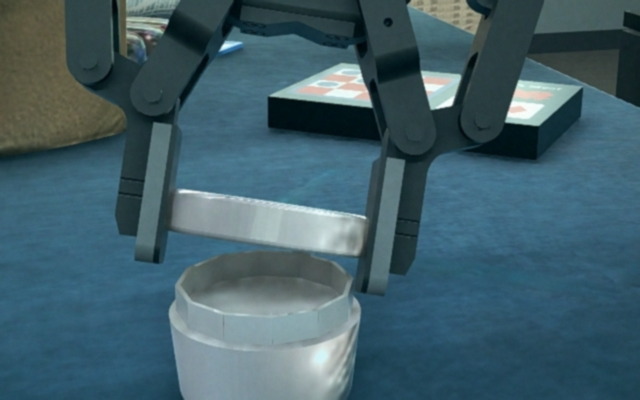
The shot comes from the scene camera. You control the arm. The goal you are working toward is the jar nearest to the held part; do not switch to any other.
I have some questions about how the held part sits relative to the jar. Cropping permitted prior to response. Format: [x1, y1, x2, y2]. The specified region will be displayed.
[110, 60, 440, 390]
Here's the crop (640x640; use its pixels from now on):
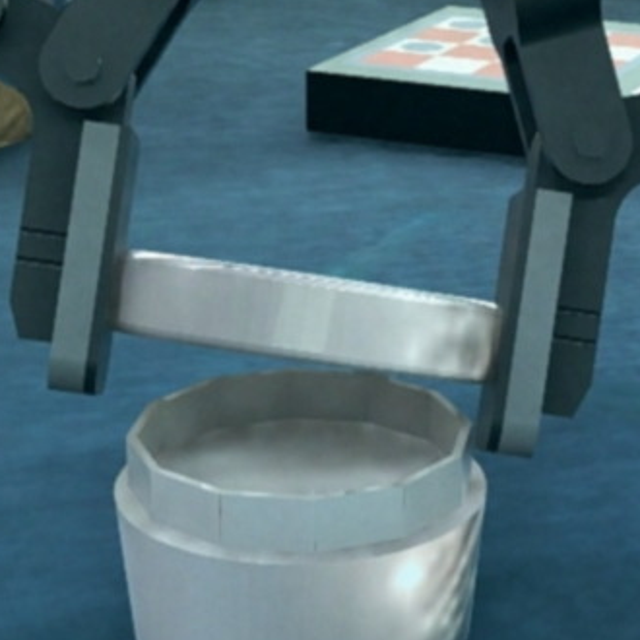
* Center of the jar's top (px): [300, 429]
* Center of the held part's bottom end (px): [299, 356]
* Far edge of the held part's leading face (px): [289, 350]
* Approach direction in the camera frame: [0.00, 0.95, 0.31]
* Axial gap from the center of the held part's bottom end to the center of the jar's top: 11.3 mm
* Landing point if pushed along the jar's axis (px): [300, 429]
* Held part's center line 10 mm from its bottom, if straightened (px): [298, 290]
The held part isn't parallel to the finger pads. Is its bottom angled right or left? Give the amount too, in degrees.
0 degrees
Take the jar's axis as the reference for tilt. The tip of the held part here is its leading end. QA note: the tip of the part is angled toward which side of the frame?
Left
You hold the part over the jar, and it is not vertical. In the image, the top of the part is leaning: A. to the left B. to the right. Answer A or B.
B
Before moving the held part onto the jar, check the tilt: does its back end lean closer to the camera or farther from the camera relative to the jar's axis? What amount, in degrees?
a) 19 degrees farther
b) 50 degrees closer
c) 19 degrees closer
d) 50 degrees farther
a
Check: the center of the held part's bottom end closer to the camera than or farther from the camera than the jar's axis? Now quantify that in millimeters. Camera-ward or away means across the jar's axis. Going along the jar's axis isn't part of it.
0.2 mm closer
